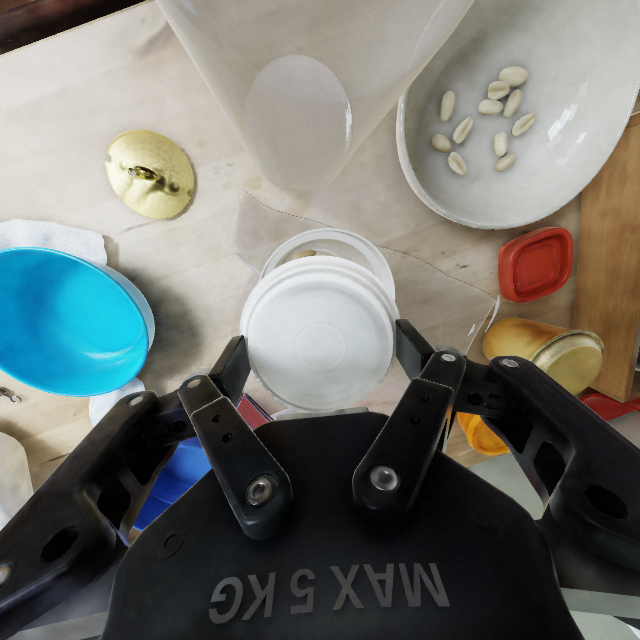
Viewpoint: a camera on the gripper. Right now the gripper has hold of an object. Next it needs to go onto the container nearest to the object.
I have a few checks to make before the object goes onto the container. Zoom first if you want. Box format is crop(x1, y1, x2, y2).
crop(160, 150, 510, 500)
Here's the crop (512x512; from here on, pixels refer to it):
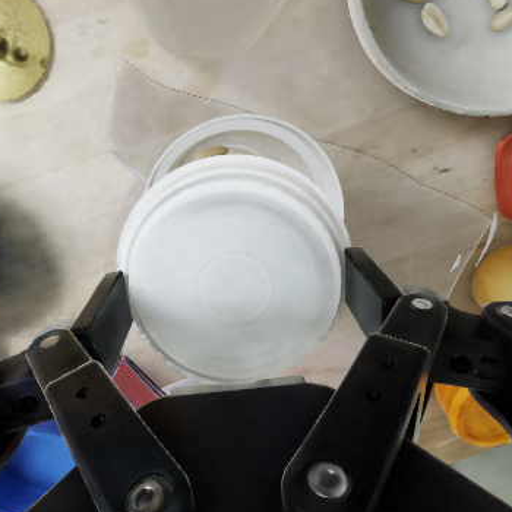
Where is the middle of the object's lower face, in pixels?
(233, 279)
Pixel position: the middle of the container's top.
(245, 226)
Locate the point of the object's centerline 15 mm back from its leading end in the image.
(233, 293)
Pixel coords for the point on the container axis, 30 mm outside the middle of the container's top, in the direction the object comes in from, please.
(256, 249)
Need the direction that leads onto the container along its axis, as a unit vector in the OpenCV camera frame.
[-0.11, -0.34, 0.93]
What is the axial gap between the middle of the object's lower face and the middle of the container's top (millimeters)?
19 mm
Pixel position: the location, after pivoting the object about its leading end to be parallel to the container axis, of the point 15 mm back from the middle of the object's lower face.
(238, 296)
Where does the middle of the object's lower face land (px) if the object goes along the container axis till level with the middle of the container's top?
(229, 262)
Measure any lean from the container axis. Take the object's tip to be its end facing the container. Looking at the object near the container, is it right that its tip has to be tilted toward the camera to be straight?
Yes
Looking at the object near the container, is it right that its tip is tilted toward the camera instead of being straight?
No
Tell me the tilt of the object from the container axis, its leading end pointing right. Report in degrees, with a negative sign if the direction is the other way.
4.3
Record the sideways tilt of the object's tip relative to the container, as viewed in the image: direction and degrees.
Right, 4.3°
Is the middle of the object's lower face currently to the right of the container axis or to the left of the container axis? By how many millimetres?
Left, 12 mm
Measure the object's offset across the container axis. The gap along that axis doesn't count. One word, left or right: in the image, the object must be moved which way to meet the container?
right
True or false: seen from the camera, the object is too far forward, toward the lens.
False
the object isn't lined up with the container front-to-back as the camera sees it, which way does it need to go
forward, toward the camera
